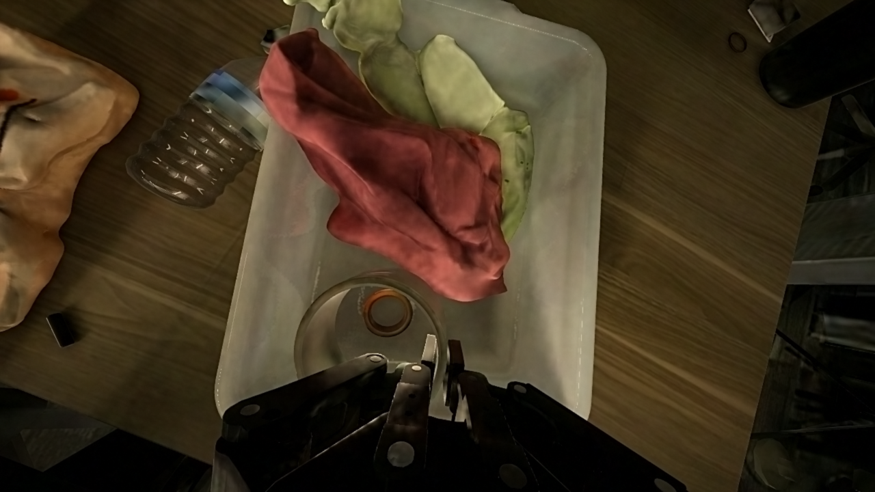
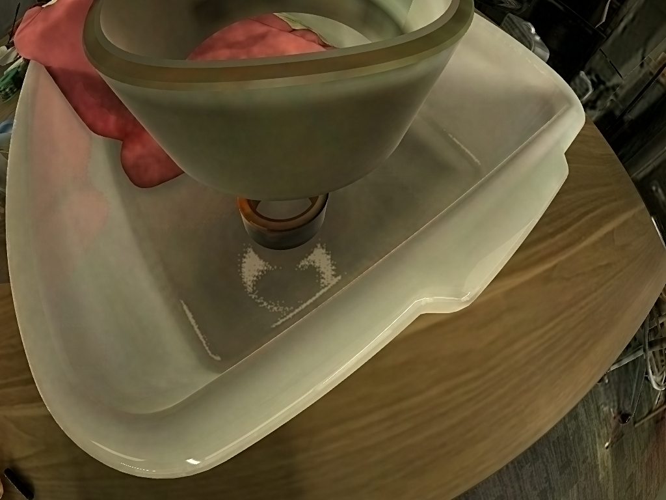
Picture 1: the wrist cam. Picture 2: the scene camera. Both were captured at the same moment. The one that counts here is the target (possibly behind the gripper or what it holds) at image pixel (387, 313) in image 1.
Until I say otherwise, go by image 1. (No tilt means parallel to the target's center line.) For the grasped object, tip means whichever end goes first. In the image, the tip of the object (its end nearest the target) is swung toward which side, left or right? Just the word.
right

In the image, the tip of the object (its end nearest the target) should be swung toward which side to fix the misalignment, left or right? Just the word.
left

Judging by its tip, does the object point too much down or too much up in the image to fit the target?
up

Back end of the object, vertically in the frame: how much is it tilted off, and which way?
9°, down
